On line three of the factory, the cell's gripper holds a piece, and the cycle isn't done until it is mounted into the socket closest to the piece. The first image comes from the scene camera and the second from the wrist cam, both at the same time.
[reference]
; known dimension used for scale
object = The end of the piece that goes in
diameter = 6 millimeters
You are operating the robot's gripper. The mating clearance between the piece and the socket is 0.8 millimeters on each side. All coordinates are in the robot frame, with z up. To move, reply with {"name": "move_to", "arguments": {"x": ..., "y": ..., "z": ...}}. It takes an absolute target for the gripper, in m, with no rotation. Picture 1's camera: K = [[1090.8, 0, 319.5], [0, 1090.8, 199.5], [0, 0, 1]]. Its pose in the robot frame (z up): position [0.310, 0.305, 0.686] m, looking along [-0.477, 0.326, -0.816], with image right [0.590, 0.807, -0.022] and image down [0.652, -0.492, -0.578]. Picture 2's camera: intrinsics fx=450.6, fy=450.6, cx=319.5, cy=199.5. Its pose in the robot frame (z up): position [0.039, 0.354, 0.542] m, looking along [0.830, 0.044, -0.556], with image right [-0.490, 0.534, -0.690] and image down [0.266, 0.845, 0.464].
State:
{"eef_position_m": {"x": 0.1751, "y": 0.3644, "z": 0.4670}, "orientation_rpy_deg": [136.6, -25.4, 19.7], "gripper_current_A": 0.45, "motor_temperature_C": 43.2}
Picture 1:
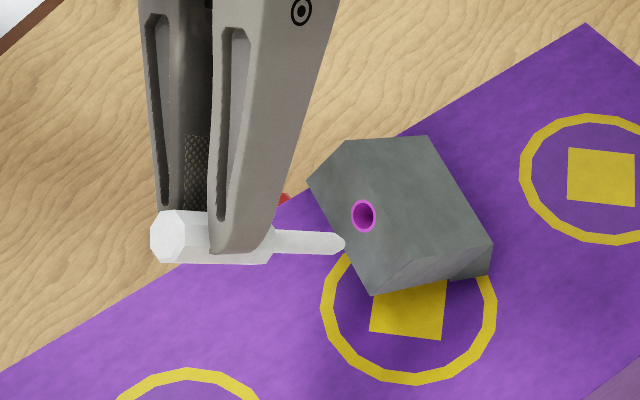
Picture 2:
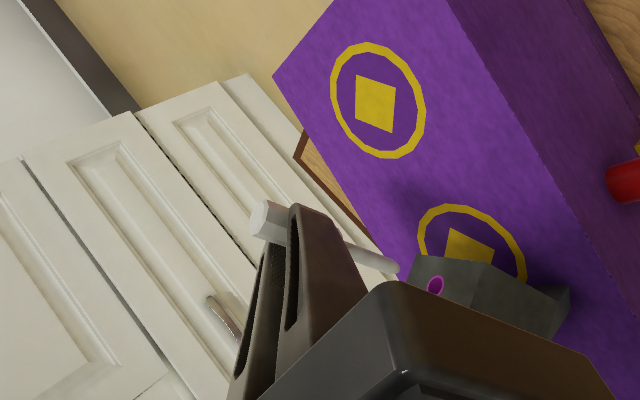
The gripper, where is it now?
{"x": 0.1751, "y": 0.3644, "z": 0.4670}
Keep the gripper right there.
{"name": "move_to", "arguments": {"x": 0.1751, "y": 0.3644, "z": 0.4670}}
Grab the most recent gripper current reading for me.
0.45 A
